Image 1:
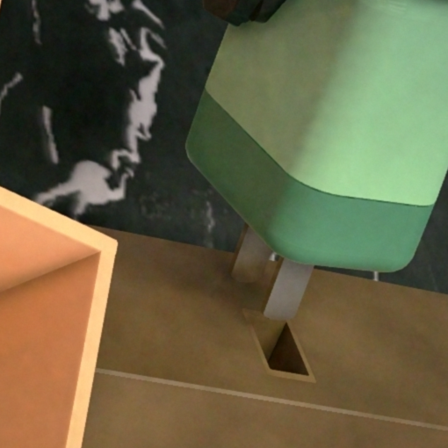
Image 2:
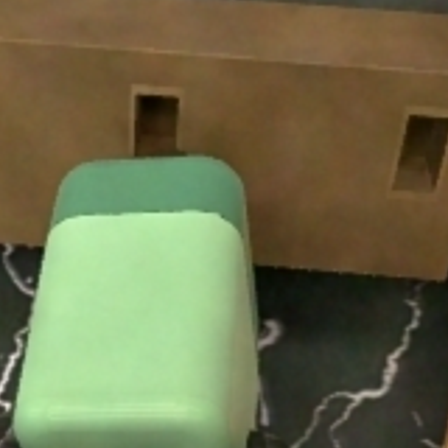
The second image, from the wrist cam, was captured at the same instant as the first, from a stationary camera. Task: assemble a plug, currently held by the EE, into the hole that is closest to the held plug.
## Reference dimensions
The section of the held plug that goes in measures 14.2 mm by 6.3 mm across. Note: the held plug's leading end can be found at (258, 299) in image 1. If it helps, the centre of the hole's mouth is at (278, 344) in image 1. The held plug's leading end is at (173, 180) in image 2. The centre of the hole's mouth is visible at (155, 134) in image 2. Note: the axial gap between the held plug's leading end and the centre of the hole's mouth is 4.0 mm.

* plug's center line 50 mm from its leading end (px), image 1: (361, 23)

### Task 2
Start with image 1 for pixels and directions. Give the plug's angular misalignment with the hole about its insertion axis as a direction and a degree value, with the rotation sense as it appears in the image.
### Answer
anticlockwise 10 deg

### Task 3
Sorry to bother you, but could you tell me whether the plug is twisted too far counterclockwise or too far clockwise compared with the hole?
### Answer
Counterclockwise
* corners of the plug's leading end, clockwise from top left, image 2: (148, 149), (186, 147), (196, 209), (160, 211)

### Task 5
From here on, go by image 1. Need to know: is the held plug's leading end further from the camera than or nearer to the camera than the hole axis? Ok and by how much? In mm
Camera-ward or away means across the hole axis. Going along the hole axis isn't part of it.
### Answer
further, 4.0 mm

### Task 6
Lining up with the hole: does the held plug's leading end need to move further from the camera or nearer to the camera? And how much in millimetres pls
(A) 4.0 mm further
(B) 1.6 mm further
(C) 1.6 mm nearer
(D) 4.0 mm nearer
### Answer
D
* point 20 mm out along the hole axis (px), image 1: (324, 246)

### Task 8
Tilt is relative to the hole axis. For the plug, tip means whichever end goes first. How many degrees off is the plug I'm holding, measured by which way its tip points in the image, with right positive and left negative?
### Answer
4°

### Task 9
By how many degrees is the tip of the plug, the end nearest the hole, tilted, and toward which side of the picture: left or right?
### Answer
4° to the right

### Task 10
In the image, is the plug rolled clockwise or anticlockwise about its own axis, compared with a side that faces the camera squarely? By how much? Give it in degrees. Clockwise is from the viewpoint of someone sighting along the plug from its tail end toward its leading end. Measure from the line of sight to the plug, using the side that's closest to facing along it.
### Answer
anticlockwise, 35 deg
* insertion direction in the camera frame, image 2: [0.09, -0.61, 0.79]

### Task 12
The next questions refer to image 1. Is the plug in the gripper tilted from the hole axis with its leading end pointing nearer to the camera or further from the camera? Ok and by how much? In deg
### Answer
nearer, 6 deg

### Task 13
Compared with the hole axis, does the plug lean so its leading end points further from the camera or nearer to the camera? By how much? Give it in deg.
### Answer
nearer, 6 deg
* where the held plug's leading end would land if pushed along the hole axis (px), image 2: (174, 166)
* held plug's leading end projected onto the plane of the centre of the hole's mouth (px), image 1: (249, 318)
